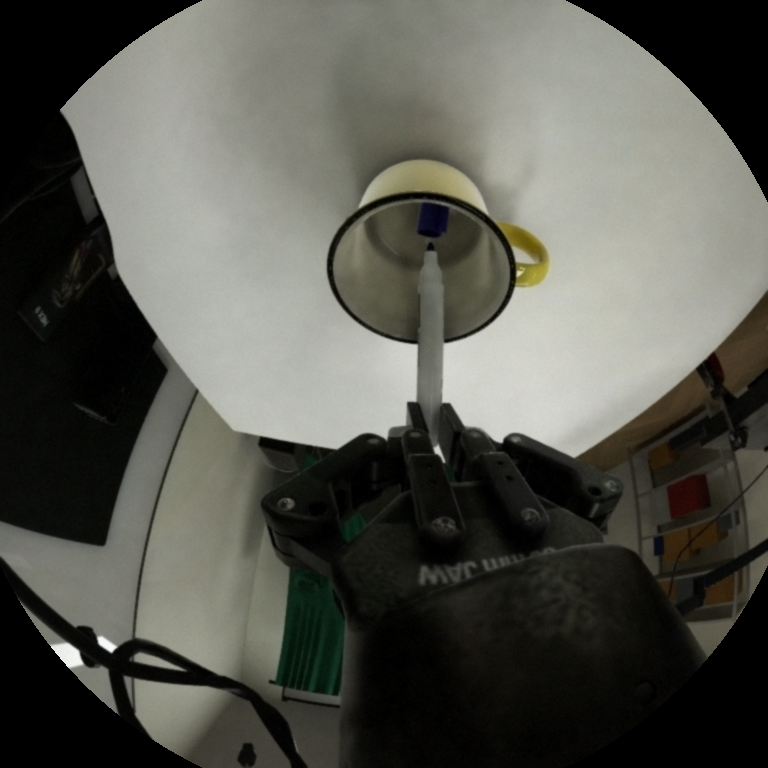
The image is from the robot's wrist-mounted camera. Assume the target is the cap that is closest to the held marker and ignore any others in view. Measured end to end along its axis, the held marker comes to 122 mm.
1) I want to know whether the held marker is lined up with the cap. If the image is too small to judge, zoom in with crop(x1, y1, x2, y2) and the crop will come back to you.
crop(370, 200, 470, 300)
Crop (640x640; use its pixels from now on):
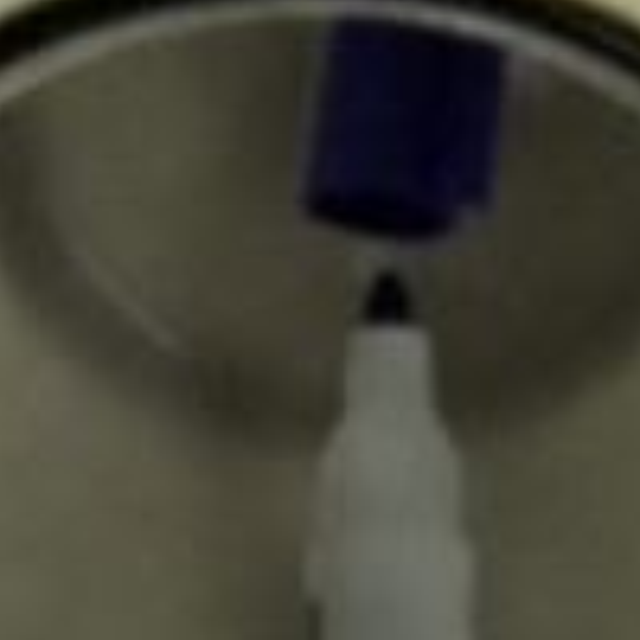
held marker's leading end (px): (387,268)
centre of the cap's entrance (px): (376,215)
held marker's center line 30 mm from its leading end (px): (390,565)
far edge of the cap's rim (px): (373,237)
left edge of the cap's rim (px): (306,204)
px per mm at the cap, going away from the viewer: 3.4
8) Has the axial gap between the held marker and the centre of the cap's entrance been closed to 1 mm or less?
no
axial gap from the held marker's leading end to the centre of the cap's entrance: 4.6 mm
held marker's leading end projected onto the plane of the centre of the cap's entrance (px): (393,224)
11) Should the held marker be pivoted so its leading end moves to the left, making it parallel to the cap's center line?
no
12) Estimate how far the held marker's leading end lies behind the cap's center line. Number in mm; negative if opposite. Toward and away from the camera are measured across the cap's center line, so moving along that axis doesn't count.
2.0
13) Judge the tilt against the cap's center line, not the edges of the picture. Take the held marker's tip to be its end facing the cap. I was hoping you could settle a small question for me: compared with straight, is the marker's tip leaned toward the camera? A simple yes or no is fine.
No
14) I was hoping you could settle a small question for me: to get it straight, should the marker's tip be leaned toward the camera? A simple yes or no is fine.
Yes
